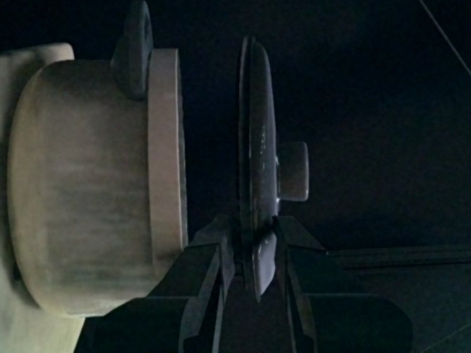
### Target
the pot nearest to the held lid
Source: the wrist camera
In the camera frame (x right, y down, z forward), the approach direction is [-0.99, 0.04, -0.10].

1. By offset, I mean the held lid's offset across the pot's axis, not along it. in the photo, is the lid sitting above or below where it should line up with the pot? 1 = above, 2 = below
1
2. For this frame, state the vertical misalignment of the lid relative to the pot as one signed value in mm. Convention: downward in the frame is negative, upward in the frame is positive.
+6 mm
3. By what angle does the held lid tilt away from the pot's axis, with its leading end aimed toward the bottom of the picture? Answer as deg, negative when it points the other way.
-1
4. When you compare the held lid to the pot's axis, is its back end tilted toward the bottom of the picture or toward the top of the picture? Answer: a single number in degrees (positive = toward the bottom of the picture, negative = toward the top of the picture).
1
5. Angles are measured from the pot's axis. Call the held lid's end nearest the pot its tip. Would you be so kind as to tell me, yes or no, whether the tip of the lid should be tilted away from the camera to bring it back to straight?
No
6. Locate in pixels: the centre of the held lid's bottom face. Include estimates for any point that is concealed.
(245, 169)
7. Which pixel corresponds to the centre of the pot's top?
(183, 183)
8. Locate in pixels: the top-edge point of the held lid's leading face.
(243, 49)
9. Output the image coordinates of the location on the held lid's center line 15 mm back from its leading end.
(278, 168)
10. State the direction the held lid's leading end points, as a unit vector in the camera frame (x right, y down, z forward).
[-1.00, 0.02, 0.07]
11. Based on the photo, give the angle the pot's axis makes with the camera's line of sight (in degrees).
89
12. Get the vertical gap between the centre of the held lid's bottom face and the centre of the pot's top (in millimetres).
29
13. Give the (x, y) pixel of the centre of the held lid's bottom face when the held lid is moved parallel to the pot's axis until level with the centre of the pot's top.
(183, 171)
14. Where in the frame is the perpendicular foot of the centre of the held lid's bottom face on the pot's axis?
(248, 181)
